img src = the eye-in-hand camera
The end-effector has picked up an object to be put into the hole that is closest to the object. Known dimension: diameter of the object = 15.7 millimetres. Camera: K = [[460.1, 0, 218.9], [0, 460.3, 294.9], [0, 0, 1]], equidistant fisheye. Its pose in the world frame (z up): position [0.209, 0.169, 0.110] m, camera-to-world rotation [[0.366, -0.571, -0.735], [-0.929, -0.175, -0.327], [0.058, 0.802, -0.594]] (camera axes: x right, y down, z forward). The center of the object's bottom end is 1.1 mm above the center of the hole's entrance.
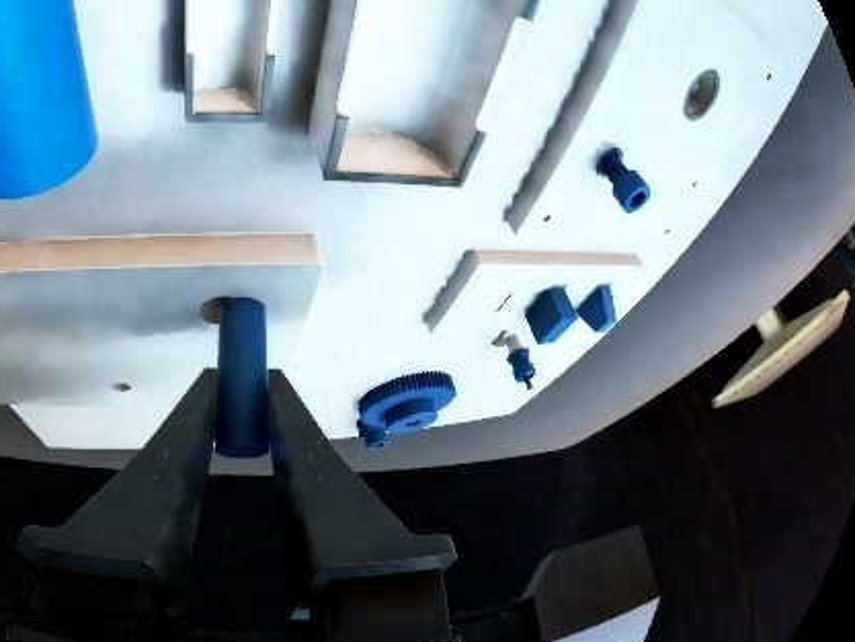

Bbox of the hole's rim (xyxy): [198, 296, 248, 324]
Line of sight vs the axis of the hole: 56°

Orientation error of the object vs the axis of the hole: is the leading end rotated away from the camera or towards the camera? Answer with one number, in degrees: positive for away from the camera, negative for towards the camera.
-2

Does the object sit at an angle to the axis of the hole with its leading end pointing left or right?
Right
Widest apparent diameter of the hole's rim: 49 px
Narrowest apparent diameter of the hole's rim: 28 px
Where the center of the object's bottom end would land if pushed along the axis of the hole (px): (242, 306)
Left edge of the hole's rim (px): (198, 313)
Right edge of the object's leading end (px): (265, 308)

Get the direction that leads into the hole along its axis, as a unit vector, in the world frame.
[0.00, 0.00, -1.00]
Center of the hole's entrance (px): (223, 311)
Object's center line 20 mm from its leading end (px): (242, 362)

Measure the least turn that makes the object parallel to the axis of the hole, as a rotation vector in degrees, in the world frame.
[4, 4, 0]

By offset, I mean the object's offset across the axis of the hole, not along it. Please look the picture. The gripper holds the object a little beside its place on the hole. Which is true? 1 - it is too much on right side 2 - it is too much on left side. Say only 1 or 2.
1

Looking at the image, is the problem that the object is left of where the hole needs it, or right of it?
It's right of it.

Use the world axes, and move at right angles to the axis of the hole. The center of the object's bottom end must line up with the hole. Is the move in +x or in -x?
-x
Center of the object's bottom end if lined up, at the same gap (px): (223, 314)

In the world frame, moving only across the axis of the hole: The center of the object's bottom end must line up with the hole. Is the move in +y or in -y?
+y

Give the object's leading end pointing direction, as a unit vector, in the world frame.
[0.07, -0.06, -1.00]
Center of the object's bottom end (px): (242, 309)
